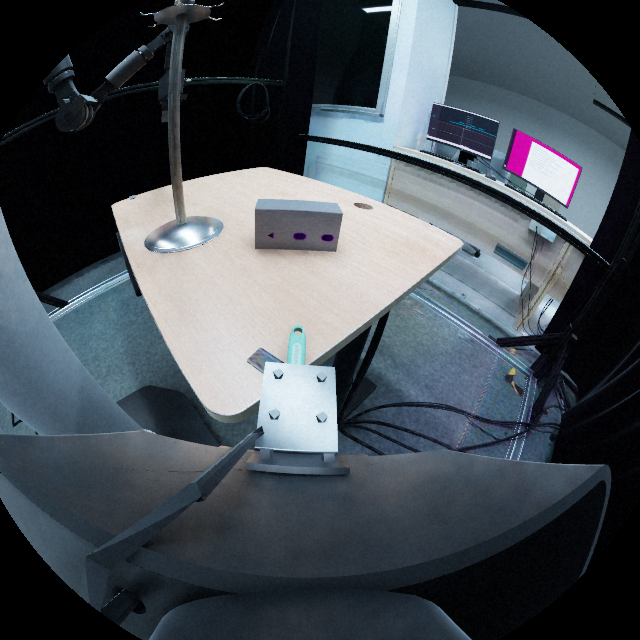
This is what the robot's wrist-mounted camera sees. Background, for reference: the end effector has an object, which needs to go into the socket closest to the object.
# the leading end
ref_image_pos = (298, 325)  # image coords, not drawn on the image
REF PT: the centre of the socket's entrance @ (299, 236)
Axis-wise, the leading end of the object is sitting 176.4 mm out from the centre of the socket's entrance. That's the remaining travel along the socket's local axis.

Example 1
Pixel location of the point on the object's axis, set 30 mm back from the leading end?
(296, 355)

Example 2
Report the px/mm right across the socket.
0.7

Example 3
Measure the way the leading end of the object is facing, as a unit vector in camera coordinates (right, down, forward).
[0.01, -0.79, 0.61]

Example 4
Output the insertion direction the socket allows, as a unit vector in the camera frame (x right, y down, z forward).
[-0.11, -0.70, 0.71]

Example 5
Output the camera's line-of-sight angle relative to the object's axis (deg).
54°

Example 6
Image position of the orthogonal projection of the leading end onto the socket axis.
(310, 323)

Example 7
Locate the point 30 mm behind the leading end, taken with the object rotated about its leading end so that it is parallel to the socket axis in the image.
(300, 352)

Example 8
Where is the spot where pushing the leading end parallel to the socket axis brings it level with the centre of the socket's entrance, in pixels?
(292, 237)

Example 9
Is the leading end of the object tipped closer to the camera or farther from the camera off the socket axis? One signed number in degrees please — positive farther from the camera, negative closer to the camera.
-8

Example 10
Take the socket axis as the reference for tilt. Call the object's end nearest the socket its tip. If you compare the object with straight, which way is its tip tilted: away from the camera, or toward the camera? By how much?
Toward the camera, 8 degrees

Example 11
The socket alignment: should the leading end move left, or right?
Right

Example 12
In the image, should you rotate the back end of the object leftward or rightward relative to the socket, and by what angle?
Rightward, 7°

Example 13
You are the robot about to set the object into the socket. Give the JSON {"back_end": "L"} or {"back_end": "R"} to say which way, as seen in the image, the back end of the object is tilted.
{"back_end": "L"}

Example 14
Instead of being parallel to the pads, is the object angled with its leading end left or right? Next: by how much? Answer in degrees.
0°
